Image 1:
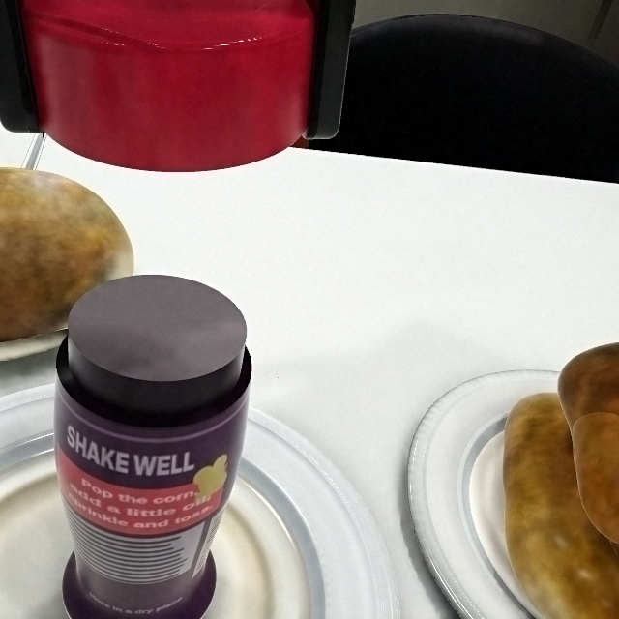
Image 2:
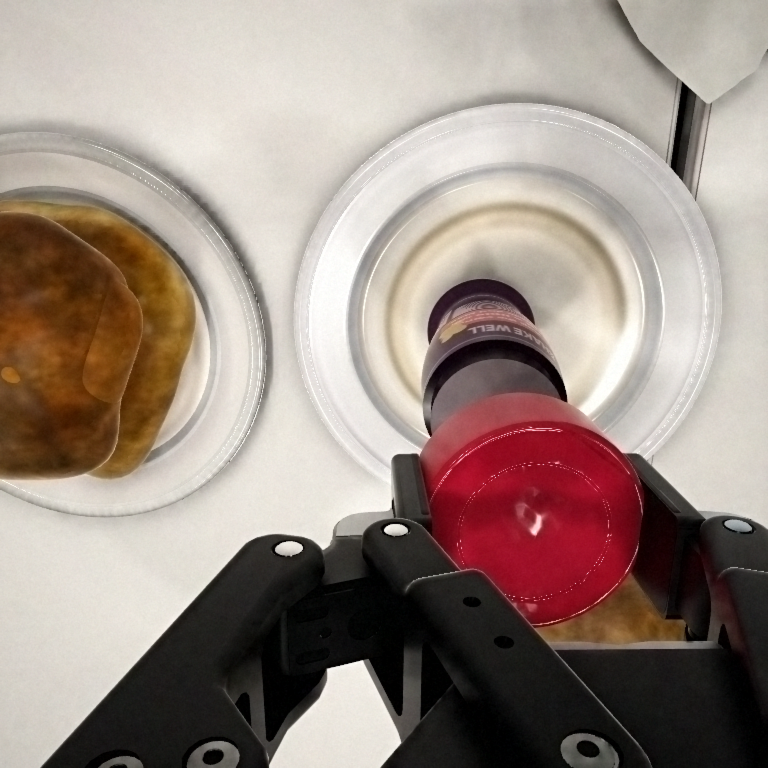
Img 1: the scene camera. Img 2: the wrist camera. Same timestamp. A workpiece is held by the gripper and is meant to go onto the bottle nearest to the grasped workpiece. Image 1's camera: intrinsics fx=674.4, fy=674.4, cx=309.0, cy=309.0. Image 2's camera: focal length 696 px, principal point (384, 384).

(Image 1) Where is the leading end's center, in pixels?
(177, 110)

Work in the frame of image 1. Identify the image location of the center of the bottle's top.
(160, 322)

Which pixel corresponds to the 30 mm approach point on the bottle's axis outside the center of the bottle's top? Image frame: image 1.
(168, 211)

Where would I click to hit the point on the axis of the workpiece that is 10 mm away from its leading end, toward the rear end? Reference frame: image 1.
(175, 57)

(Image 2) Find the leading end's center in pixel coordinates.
(513, 489)

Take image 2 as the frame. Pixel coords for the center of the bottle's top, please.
(496, 422)

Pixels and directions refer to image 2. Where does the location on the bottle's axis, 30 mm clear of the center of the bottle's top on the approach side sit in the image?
(504, 464)

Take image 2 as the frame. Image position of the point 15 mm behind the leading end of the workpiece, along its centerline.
(528, 519)

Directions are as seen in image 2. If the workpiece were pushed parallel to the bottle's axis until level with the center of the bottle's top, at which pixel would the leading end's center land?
(497, 405)

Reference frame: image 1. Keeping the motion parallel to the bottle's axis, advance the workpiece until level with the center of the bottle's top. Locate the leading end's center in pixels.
(161, 336)

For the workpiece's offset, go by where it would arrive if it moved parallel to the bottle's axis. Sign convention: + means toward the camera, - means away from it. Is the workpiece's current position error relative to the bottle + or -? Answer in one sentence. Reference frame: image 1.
The error is +.

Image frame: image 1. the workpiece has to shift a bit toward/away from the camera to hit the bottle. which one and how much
away, 6 mm

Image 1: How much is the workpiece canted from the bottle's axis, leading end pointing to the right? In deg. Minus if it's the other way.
+6

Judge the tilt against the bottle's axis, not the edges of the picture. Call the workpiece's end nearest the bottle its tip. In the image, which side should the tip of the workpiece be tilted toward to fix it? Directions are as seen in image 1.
Left

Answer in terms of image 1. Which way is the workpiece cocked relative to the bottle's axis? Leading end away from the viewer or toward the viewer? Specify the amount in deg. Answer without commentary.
3 degrees away

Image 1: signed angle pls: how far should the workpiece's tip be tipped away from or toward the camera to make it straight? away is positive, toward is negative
-3°

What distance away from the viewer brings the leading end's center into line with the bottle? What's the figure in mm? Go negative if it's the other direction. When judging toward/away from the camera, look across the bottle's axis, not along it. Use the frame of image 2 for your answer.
+6

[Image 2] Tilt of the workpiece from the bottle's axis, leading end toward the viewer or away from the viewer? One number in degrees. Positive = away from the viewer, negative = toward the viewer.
+1
